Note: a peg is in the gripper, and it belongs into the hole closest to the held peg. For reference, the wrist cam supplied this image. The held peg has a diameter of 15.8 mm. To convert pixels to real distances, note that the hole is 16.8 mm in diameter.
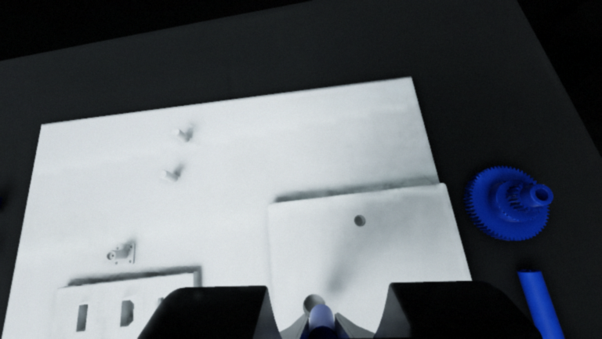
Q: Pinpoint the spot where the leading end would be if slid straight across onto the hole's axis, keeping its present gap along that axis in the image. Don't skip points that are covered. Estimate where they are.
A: [314, 313]

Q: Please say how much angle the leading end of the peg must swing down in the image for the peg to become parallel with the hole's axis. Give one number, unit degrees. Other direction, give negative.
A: -1

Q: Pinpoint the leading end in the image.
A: [321, 316]

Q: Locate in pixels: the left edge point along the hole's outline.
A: [303, 306]

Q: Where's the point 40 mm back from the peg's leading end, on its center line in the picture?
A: [322, 337]

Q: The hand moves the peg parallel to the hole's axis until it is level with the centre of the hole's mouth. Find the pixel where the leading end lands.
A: [321, 309]

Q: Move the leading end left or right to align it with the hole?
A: Left

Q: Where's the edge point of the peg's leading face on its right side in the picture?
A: [333, 317]

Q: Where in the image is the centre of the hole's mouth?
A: [314, 306]

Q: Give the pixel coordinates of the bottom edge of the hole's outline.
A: [314, 319]

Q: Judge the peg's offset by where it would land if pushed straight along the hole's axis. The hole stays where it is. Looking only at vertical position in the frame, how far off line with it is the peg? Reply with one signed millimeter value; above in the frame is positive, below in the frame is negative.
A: -1.9 mm

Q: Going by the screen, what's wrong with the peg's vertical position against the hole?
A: It's low

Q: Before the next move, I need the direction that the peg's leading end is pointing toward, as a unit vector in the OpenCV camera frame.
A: [0.06, 0.29, 0.96]

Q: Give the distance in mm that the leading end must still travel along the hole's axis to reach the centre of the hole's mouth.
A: Unclear when looking along the axis: probably 3 to 25 mm. A look from the side would settle it.

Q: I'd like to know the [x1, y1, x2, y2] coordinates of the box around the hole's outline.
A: [303, 294, 325, 318]

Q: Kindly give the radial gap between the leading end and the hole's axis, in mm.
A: 5.3 mm
